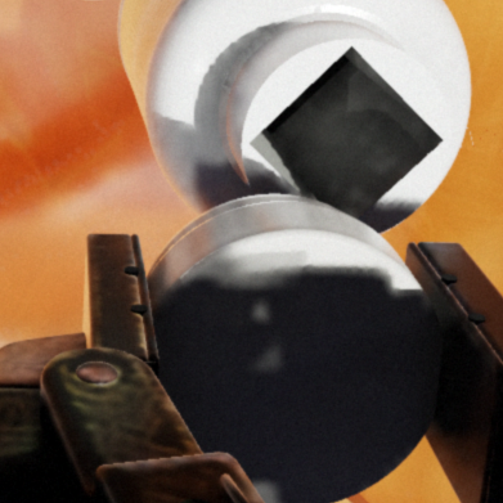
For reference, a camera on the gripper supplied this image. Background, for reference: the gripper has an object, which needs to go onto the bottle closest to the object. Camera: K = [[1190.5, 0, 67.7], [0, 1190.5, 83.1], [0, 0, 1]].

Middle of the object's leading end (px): x=268, y=316
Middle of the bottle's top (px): x=346, y=142
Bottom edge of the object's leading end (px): x=262, y=432
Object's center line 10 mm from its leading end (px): x=281, y=350
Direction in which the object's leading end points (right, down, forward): [-0.01, -0.26, 0.97]
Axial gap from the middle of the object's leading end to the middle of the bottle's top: 19 mm
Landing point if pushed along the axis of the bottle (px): x=244, y=263
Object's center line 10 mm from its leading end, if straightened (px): x=283, y=349
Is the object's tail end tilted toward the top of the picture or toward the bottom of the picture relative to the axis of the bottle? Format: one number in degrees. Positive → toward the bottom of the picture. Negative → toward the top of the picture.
1
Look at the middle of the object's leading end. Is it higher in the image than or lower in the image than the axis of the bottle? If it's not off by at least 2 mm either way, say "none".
Lower
